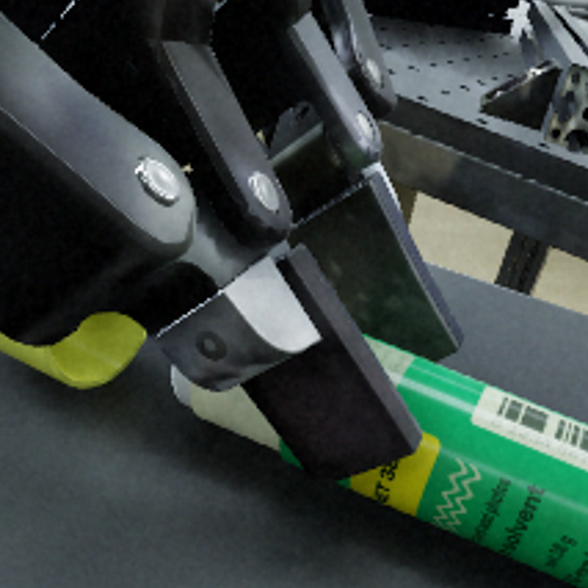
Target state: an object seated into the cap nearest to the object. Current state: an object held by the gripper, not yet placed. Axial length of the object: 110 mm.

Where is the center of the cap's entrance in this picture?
(104, 318)
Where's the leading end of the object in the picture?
(205, 349)
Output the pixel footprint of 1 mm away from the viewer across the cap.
3.3
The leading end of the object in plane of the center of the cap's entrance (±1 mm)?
No
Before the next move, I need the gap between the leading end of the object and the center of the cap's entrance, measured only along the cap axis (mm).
18.9 mm
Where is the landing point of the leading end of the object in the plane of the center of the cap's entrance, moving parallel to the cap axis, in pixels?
(130, 312)
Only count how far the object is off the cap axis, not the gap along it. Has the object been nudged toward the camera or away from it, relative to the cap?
Away from it
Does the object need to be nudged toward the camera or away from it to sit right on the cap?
Toward it
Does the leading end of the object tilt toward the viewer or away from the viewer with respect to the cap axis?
Toward
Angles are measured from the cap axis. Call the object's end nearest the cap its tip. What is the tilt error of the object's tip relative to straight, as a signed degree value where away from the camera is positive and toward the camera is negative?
-3°
